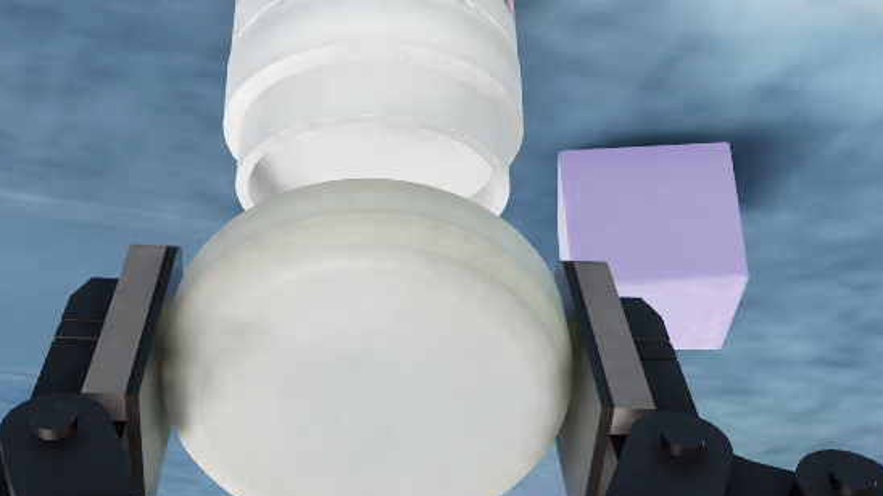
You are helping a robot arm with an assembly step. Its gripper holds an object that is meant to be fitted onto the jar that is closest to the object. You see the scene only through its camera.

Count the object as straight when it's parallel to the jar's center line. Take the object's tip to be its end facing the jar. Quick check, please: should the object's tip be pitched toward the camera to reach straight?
Yes
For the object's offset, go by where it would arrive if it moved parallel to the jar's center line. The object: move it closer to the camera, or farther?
Farther
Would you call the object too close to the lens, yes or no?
Yes
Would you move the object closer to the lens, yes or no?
No
